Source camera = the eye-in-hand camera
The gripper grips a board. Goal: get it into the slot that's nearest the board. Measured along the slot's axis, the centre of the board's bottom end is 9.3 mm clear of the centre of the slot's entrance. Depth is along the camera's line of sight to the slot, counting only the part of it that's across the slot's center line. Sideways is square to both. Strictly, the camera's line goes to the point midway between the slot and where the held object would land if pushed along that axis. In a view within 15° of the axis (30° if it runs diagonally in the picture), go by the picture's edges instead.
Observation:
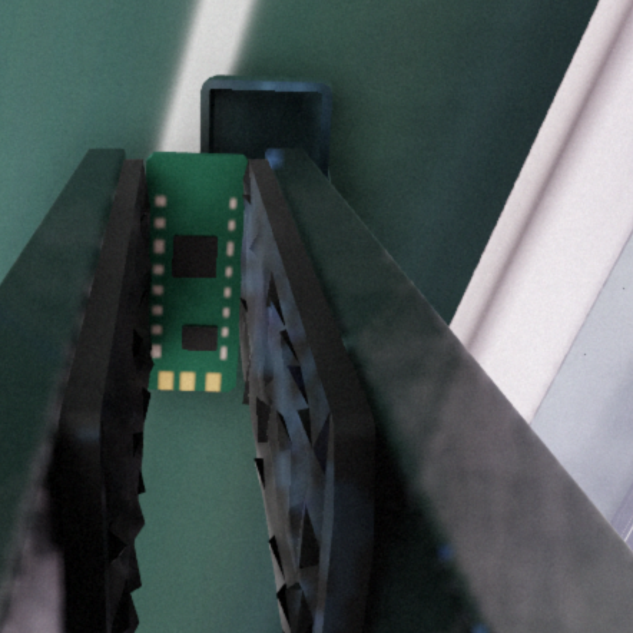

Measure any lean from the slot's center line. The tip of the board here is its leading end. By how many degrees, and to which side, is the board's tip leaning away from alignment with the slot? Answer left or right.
13 degrees, left
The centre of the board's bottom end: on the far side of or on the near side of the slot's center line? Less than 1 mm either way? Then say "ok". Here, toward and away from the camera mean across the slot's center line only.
far side
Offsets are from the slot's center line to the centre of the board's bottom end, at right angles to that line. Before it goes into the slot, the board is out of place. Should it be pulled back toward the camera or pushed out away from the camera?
Pulled back
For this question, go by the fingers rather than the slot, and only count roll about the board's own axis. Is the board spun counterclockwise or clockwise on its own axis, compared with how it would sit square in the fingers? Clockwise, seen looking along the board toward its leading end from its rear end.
clockwise
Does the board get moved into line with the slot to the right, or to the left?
right
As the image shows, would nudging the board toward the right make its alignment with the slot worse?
No
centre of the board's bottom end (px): [193, 274]
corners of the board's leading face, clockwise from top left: [146, 150], [250, 154], [234, 385], [141, 383]
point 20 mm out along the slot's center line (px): [237, 287]
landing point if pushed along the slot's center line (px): [208, 244]
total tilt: 13 deg
